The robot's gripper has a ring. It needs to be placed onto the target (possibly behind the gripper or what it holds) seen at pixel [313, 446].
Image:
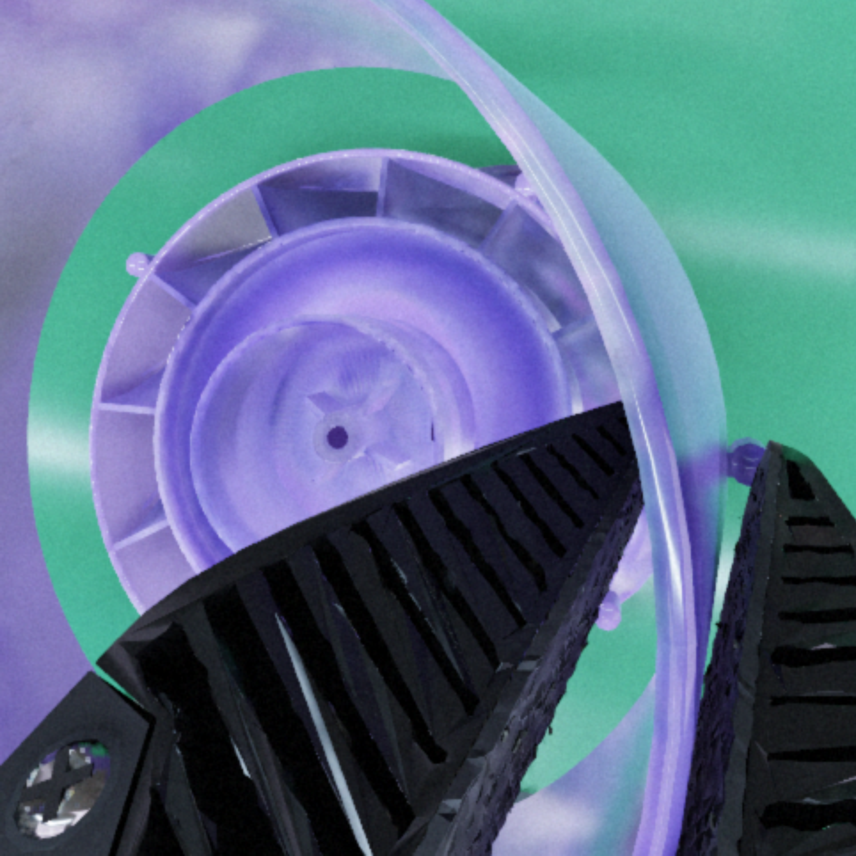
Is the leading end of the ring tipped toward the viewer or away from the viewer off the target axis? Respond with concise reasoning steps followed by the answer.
Leading end at [325, 438]
30 mm back along its center line: [165, 495]
If it were straight, that would be at [194, 484]
The difference has a component of 32.8 px away from the viewer
At about 8.53 px/mm, that's 32.8 / 8.53 = 3.8 mm
Its back end leans asin(3.8 / 30) = 7° that way, so its leading end points toward the viewer
Answer: toward
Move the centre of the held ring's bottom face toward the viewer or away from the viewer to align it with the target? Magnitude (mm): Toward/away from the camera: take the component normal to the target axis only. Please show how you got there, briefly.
Leading end at [325, 438], target at [313, 446]
Gap along the axis ≈ 14.3 mm
Pushed straight on, it lands at [363, 425]
Its miss has a component of 53.9 px toward the viewer
Scale that way ≈ 5.21 px/mm
Offset = 53.9 / 5.21 = 10.3 mm
Answer: 10.3 mm away
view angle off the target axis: 29°
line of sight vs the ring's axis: 35°
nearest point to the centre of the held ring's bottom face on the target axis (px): [268, 462]
